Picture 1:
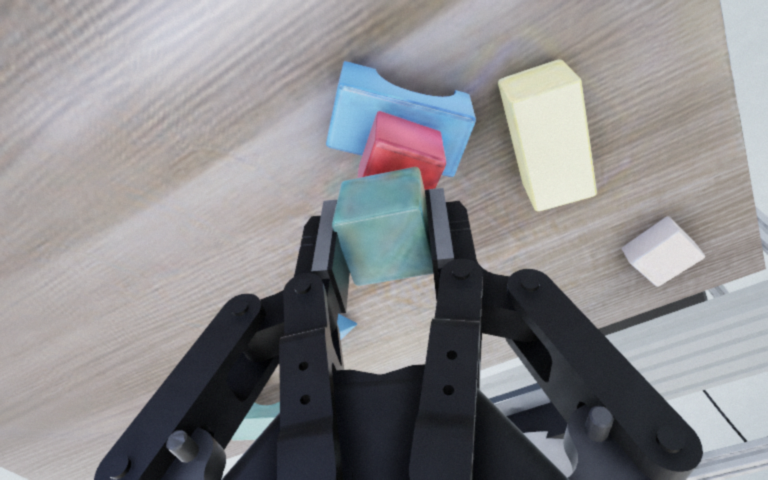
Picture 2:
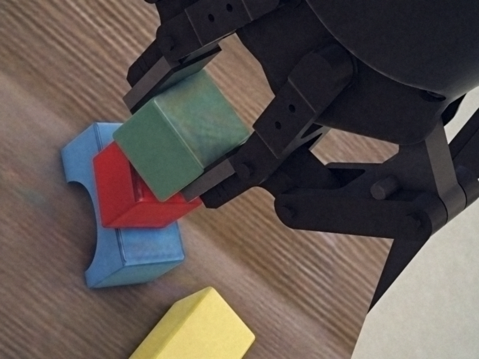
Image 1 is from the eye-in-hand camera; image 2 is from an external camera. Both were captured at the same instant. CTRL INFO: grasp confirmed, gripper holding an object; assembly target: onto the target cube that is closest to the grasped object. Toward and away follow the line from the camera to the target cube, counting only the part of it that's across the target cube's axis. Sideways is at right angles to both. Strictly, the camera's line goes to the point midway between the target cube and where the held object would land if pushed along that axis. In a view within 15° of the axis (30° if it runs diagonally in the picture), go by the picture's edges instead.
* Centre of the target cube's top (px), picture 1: (399, 183)
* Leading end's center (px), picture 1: (388, 204)
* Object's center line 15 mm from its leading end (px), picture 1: (387, 227)
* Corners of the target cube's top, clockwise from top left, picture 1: (375, 140), (448, 164), (420, 221), (353, 201)
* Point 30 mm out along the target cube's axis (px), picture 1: (400, 228)
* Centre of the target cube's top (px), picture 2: (167, 165)
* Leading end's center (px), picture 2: (160, 151)
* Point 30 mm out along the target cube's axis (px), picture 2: (212, 133)
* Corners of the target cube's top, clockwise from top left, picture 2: (129, 125), (192, 132), (205, 204), (140, 200)
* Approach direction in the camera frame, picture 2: [-0.58, 0.36, 0.73]
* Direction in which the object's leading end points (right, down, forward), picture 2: [-0.58, 0.38, 0.72]
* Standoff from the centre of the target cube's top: 7 mm
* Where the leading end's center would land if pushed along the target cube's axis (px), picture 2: (151, 158)
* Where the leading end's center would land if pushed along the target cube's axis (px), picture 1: (388, 196)
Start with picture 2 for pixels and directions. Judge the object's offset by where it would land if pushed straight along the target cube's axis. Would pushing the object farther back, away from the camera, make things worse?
No
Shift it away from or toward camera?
Away
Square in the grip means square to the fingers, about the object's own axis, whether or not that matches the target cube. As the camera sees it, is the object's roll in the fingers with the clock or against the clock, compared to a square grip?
against the clock
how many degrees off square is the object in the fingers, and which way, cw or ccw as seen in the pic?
6° ccw
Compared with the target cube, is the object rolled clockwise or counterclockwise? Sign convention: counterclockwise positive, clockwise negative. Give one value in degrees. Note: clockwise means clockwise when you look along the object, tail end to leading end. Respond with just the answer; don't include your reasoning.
+33
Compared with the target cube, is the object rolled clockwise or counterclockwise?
Counterclockwise
